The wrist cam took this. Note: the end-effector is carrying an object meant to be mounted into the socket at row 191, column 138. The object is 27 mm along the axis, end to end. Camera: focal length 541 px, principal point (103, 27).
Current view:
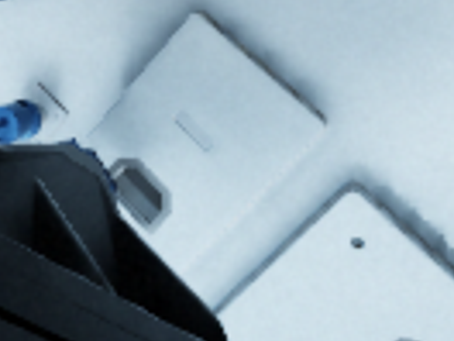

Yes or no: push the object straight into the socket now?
No. Tilt the object's tail end 3° down in the image, pivoting on its leading end. Move the object 9.3 mm right and 7.5 mm down in the image. Then slide it straight in.
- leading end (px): (95, 173)
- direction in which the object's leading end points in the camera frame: [0.42, 0.07, 0.91]
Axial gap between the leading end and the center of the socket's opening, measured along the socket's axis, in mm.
Hard to tell from this far: roughly 6 to 25 mm. A closer look would settle it.
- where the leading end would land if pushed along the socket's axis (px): (111, 165)
